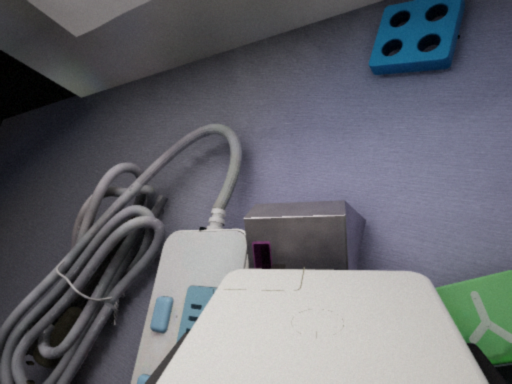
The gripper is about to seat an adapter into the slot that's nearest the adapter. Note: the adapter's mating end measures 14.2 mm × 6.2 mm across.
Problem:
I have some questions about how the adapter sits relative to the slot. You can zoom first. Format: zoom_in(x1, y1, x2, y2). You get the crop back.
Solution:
zoom_in(200, 210, 350, 360)
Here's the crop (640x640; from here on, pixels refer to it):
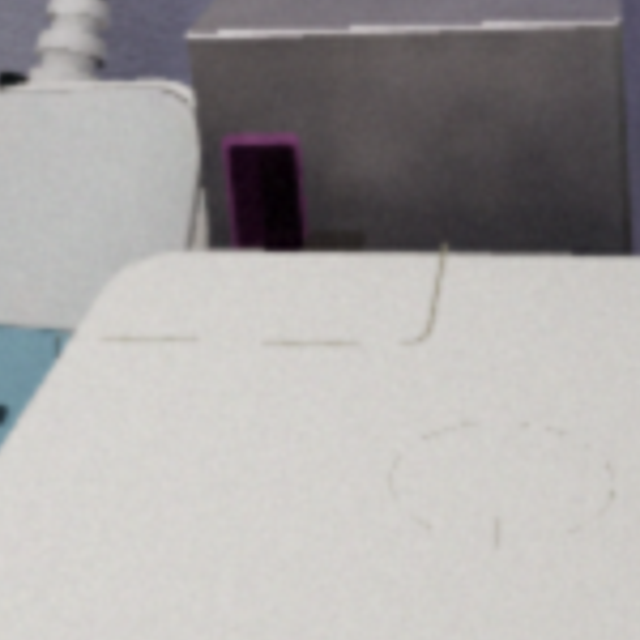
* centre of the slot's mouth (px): (267, 213)
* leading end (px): (340, 294)
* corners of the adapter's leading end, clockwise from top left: (306, 228), (367, 229), (375, 360), (315, 358)
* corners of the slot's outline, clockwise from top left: (227, 145), (294, 144), (307, 280), (241, 280)
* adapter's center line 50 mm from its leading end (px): (245, 597)
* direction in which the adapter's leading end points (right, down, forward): [0.20, -0.21, 0.96]
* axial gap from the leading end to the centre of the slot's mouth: 4.8 mm
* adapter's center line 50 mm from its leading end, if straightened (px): (238, 605)
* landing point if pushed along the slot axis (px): (347, 274)
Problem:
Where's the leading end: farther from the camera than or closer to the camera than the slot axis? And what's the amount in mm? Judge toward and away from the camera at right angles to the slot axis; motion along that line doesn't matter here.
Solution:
farther, 2.8 mm
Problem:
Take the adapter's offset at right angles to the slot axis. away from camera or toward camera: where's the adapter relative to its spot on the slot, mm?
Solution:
away from camera, 2.8 mm
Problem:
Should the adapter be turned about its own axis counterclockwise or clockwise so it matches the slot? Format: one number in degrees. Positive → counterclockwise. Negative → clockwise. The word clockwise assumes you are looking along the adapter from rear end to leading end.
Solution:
1
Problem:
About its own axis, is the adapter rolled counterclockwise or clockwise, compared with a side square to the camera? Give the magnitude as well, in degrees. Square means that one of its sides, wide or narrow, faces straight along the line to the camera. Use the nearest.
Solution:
counterclockwise, 19 deg
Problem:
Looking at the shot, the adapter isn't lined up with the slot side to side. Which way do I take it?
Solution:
Left
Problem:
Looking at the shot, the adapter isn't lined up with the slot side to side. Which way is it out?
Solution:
Right
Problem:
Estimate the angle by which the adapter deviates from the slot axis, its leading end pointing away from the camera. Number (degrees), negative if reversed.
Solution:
1
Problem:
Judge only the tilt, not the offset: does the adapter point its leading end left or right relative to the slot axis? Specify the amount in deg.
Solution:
0 deg
